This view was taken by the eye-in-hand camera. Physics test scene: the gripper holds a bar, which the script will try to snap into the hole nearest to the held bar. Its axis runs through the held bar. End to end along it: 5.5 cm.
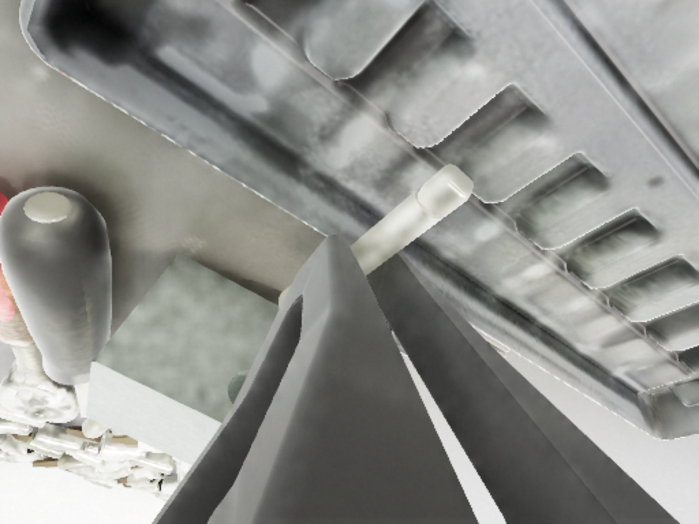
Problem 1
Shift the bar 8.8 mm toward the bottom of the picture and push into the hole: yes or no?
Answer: No. Tilt the bar's tail end 8 degrees to the left and 6 degrees toward the top of the picture, pivoting on its leading end. Then make that move, and guide it straight in.
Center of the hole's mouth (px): (255, 392)
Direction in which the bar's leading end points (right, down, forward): [-0.54, 0.46, 0.70]
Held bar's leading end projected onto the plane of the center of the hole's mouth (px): (259, 364)
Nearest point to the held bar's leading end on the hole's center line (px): (293, 341)
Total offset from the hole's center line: 8.8 mm
